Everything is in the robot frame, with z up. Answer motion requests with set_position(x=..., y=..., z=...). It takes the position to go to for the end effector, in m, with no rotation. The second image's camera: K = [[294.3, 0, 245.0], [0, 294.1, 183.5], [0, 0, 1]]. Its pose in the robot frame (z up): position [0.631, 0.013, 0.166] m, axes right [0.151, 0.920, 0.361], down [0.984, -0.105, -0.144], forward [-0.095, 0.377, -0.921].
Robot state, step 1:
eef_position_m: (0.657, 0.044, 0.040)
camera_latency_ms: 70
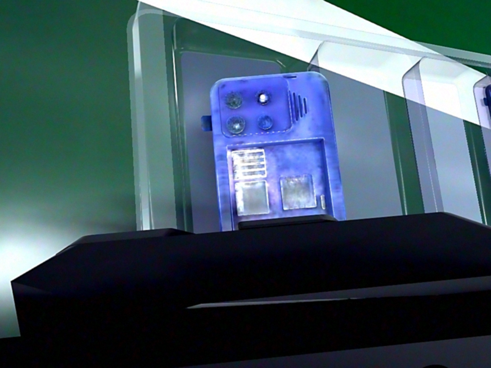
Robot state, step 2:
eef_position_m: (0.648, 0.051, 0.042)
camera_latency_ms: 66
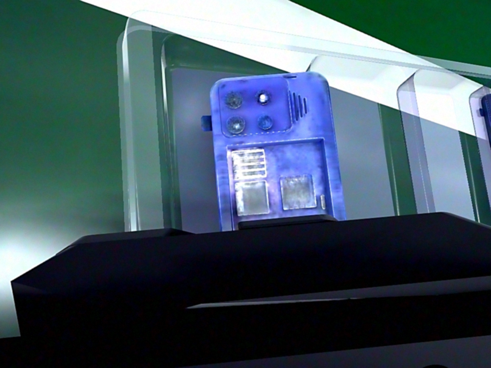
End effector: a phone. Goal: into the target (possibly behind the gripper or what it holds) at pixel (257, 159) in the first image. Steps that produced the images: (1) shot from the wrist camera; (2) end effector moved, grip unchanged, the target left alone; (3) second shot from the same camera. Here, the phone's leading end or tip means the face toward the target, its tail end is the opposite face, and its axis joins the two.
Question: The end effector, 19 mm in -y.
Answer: set_position(x=0.648, y=0.032, z=0.042)
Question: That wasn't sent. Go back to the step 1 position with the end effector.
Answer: set_position(x=0.657, y=0.044, z=0.040)
